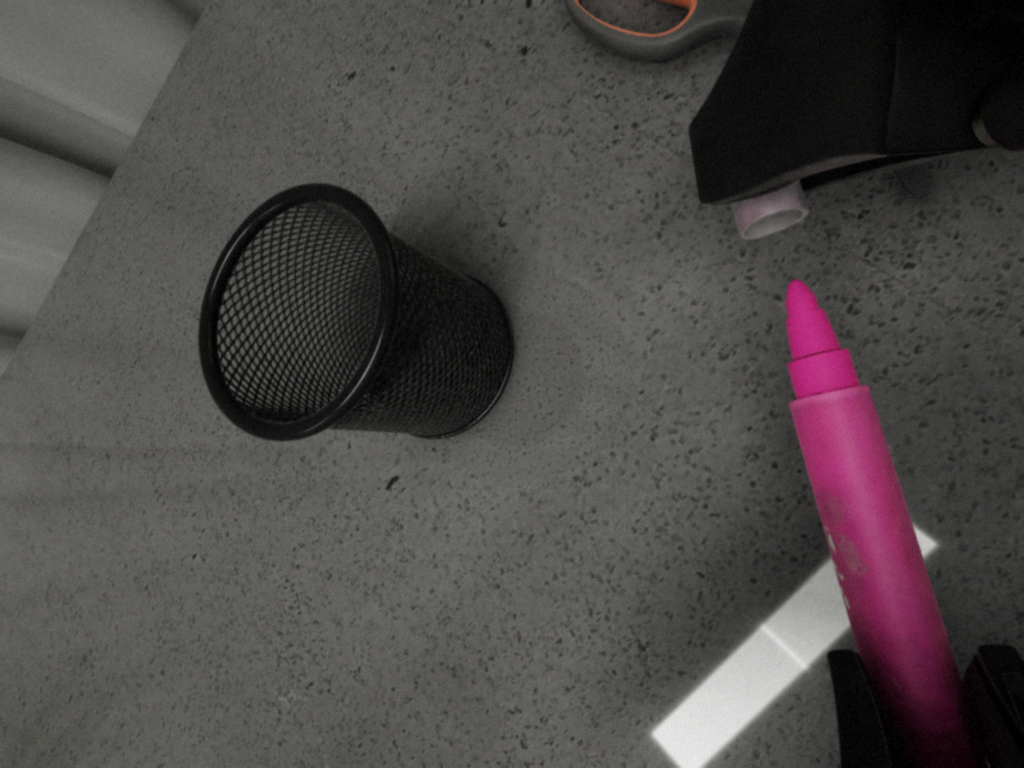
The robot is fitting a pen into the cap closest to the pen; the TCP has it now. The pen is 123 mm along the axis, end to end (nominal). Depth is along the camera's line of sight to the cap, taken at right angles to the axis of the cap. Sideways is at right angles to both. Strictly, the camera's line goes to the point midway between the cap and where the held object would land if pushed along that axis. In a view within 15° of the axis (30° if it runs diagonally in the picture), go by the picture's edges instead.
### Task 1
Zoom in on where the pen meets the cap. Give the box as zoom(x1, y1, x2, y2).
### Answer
zoom(600, 120, 880, 400)
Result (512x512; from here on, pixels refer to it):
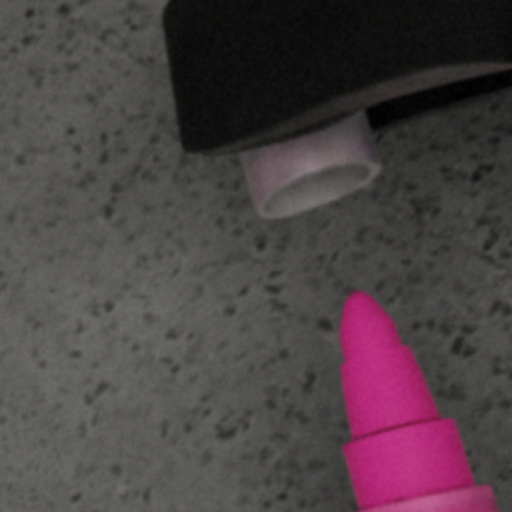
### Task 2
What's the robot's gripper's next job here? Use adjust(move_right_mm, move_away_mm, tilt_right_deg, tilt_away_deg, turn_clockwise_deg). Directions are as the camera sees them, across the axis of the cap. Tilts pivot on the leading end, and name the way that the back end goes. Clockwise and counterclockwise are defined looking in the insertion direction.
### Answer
adjust(-0.8, 8.1, 0, 0, 0)
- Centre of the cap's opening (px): (315, 190)
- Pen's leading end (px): (354, 292)
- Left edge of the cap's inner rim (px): (263, 209)
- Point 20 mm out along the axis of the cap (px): (360, 338)
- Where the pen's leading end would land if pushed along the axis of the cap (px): (316, 167)
